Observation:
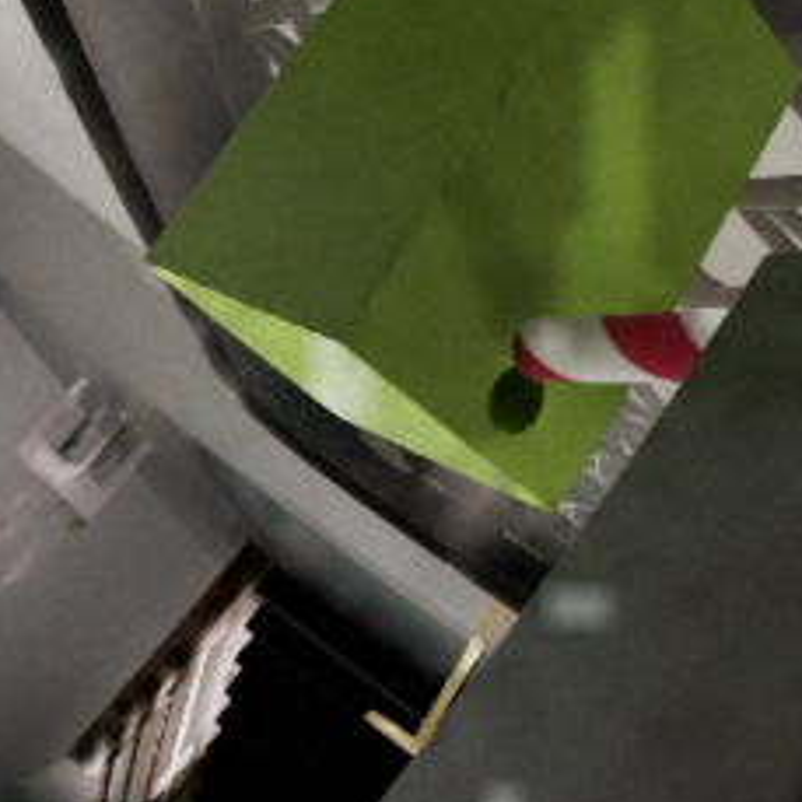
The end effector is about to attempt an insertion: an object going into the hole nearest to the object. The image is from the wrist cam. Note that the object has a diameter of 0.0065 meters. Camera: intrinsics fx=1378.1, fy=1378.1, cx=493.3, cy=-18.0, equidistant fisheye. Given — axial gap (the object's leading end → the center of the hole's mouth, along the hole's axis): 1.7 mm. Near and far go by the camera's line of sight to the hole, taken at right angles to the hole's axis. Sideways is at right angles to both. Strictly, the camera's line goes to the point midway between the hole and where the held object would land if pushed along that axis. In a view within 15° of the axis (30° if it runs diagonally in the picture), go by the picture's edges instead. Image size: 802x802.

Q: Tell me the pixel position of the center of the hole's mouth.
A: x=517, y=399
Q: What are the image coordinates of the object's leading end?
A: x=538, y=349
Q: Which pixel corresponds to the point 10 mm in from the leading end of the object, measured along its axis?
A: x=602, y=348
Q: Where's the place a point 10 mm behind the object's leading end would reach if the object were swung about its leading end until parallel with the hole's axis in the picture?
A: x=606, y=370
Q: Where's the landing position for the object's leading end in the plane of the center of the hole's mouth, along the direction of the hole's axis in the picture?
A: x=527, y=345
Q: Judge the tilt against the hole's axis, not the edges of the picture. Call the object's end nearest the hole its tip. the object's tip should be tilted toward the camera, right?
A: yes
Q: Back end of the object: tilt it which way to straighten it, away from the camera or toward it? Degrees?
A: Away from the camera, 8°
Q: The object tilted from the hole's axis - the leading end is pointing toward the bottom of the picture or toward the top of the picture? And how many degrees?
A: 11° down
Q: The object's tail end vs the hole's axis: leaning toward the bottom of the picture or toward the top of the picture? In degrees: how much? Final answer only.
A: 11° up
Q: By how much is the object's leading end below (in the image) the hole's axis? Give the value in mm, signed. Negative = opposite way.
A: -5.6
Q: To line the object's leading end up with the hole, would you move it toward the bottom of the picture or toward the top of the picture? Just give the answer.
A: Down
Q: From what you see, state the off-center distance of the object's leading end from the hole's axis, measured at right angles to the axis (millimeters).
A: 5.8
